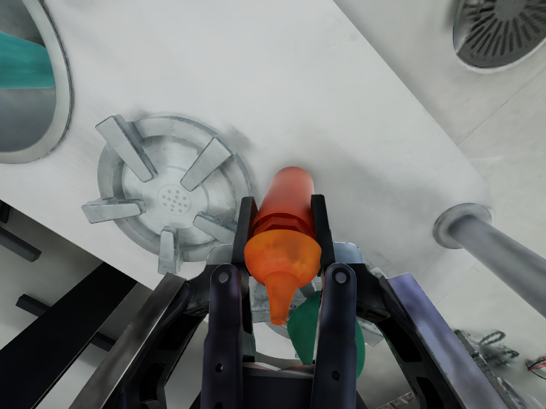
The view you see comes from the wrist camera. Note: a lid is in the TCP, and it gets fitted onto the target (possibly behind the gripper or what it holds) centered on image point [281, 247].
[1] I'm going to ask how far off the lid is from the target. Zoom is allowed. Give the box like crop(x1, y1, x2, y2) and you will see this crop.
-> crop(200, 180, 360, 340)
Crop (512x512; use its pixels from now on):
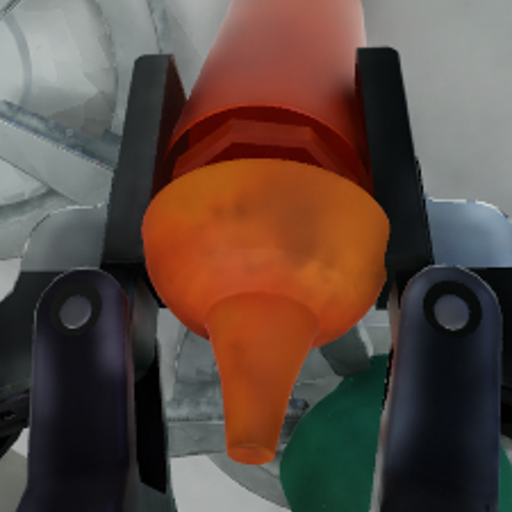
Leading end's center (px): [266, 240]
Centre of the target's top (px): [263, 217]
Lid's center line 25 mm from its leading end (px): [263, 418]
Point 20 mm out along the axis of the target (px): [257, 312]
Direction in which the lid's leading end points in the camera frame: [0.05, -0.64, 0.77]
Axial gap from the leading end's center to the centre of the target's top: 5 mm
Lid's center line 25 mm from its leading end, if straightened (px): [259, 382]
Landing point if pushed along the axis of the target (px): [267, 218]
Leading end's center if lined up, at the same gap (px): [261, 239]
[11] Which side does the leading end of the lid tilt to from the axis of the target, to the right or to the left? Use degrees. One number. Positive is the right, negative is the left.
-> -1.5
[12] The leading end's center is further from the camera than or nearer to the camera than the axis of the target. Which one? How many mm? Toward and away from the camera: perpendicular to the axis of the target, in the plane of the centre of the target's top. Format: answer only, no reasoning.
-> 0 mm
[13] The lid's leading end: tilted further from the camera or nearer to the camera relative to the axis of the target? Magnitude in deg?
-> Nearer, 15.7°
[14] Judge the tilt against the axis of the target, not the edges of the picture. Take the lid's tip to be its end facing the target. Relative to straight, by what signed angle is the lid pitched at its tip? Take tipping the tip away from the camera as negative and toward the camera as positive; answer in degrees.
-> +15.7°
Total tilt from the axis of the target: 15.7°
